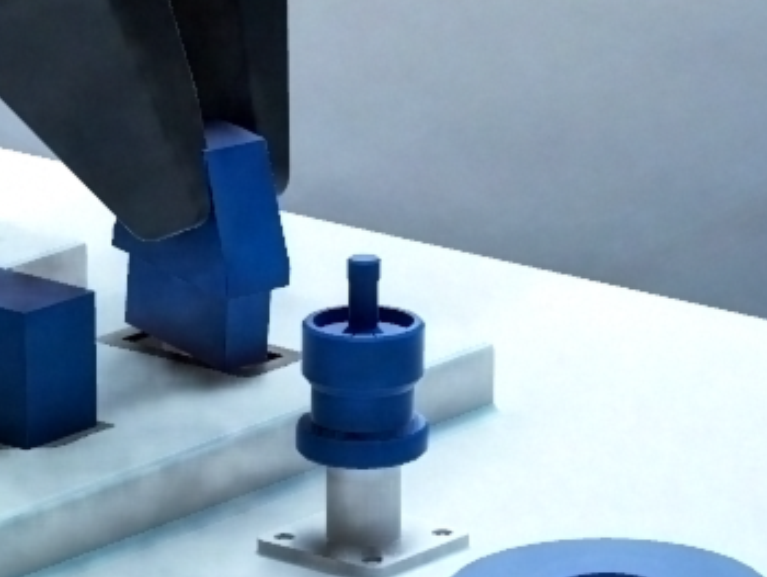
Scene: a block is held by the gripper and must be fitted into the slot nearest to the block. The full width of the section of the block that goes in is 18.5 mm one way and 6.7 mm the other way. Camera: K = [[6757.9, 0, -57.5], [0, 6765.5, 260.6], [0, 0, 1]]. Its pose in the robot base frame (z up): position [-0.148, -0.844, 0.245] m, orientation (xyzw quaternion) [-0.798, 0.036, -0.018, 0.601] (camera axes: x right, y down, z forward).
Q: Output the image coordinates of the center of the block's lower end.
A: (195, 341)

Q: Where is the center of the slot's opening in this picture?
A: (202, 347)

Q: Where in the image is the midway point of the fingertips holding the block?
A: (216, 219)

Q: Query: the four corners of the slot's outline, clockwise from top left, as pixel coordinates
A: (119, 339), (160, 325), (286, 355), (245, 369)

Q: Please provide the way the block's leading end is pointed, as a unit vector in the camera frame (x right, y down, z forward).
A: [-0.04, 0.94, 0.35]

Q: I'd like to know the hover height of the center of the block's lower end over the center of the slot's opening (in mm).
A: 1.4

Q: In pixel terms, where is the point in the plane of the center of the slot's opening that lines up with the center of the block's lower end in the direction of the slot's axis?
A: (195, 353)

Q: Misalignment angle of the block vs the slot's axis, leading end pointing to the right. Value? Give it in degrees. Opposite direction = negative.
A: -3.5

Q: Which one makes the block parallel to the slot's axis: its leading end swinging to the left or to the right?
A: right

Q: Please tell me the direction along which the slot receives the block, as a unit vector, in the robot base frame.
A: [0.00, 0.00, -1.00]

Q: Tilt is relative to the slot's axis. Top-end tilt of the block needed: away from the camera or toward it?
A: The top end needs tilting 4.2° away from the camera.

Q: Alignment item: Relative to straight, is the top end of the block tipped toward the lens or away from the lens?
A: The top end is tipped 4.2° toward the lens.

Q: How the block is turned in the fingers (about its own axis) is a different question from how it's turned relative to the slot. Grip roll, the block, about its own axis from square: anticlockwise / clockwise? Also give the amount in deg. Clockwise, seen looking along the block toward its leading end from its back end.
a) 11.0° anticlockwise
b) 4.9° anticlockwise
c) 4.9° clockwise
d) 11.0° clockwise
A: d

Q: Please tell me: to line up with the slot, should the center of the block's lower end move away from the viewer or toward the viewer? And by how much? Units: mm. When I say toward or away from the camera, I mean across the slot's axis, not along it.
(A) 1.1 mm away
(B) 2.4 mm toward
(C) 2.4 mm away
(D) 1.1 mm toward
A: C

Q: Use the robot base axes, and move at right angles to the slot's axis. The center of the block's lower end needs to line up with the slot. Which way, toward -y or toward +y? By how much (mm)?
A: 2.3 mm +y

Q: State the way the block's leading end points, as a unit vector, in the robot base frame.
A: [-0.05, 0.08, -1.00]

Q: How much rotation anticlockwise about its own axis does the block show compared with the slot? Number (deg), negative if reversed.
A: -10.6

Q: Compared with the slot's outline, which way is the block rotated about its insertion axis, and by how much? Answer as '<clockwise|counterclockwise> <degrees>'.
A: clockwise 10.6

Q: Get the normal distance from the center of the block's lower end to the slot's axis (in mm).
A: 2.6
